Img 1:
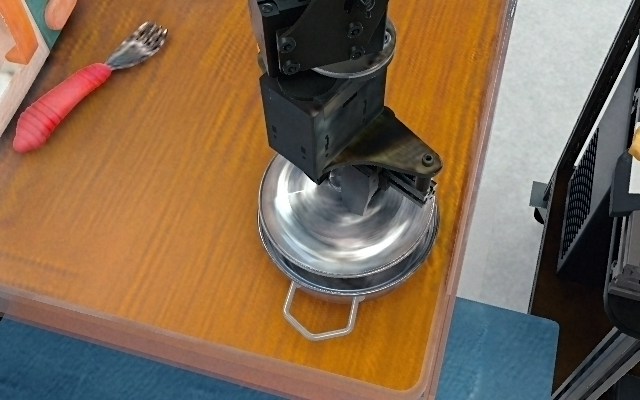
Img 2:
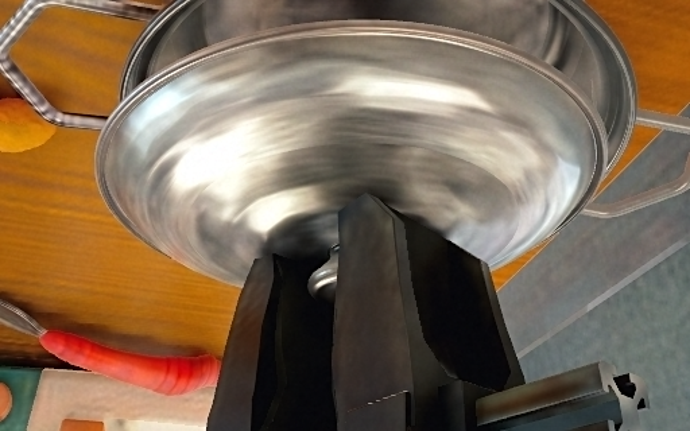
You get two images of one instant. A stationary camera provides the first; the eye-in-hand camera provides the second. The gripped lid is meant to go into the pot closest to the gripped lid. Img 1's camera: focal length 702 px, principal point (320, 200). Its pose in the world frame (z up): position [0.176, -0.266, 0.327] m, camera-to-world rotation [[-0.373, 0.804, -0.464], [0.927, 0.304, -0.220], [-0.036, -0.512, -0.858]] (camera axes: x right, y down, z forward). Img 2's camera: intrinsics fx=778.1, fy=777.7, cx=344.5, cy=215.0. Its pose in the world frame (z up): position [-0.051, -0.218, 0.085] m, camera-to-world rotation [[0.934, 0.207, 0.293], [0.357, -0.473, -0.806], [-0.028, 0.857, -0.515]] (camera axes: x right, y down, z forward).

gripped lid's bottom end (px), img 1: (347, 197)
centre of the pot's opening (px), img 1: (347, 211)
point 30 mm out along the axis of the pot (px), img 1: (347, 182)
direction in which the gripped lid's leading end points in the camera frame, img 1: [0.09, 0.47, 0.88]
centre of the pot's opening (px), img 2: (374, 146)
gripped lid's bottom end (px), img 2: (352, 181)
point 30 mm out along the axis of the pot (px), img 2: (372, 280)
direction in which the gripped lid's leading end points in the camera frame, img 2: [-0.02, -0.88, 0.47]
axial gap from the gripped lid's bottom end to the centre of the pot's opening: 8.6 mm
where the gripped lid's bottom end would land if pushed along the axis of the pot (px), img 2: (353, 145)
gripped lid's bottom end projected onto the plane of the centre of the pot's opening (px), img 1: (347, 205)

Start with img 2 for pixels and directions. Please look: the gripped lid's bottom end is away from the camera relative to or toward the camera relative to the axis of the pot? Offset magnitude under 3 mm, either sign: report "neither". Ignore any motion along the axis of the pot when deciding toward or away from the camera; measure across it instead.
neither

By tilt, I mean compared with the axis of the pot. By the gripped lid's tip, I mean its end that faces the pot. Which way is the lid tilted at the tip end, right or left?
Left

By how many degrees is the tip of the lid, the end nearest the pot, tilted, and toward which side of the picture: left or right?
3° to the left

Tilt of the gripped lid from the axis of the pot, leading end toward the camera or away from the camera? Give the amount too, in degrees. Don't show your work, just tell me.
toward, 3°

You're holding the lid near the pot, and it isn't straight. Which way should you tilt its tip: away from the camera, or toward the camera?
away

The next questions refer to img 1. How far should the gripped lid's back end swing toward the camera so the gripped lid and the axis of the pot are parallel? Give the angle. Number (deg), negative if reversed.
-3

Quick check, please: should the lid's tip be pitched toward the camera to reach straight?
Yes
